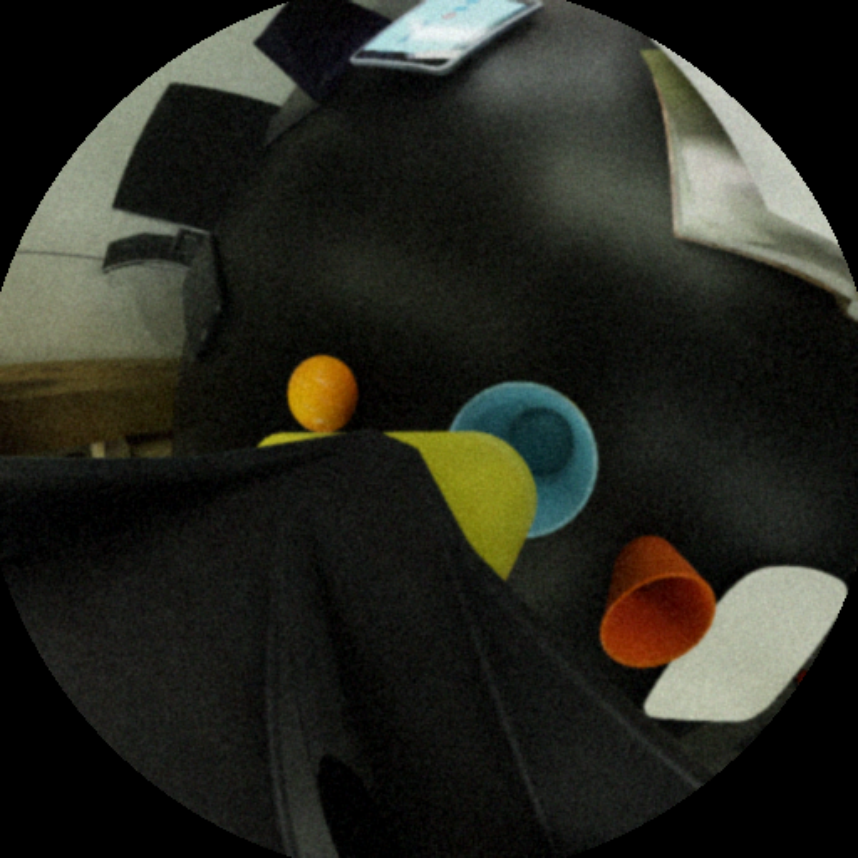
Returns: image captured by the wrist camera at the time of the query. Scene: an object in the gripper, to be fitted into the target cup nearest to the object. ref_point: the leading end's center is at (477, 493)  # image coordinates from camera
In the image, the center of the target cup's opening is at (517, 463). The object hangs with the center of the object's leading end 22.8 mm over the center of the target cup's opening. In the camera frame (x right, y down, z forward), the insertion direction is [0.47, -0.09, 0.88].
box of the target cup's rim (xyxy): [448, 386, 592, 533]
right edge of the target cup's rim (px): (593, 469)
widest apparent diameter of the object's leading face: 124 px
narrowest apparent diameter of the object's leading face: 104 px
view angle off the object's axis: 34°
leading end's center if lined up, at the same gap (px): (505, 474)
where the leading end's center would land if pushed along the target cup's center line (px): (492, 480)
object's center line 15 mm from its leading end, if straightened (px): (464, 504)

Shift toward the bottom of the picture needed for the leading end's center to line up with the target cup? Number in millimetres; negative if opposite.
-9.9

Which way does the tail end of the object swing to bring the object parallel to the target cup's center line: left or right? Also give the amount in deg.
9° right

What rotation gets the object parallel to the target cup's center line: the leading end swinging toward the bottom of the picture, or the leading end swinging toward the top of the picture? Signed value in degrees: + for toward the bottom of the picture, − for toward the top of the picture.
3
